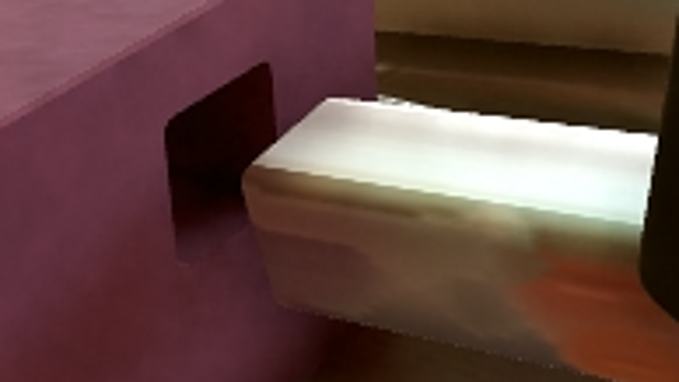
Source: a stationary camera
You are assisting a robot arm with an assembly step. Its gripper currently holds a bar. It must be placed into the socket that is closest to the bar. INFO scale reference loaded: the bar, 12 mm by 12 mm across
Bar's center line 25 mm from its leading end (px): (613, 254)
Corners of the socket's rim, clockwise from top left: (162, 122), (270, 56), (281, 202), (178, 273)

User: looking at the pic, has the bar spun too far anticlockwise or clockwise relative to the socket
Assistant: anticlockwise

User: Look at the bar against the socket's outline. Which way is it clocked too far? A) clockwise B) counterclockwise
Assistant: B
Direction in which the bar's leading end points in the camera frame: [-0.66, -0.13, 0.74]

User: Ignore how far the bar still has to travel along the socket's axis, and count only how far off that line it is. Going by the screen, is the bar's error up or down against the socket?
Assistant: The error is down on the screen.

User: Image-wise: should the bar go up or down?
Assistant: Up

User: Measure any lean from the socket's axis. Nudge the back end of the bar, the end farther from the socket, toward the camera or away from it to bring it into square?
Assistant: Away from it

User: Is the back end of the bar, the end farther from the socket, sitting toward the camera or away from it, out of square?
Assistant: Toward the camera
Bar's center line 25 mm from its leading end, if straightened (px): (617, 297)
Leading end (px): (307, 201)
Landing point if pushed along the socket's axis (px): (239, 181)
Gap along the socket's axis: 6.4 mm

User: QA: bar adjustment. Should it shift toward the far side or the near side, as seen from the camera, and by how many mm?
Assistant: Near side, 2.5 mm

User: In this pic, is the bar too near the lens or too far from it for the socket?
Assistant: Too far
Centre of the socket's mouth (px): (224, 164)
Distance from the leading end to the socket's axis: 2.6 mm
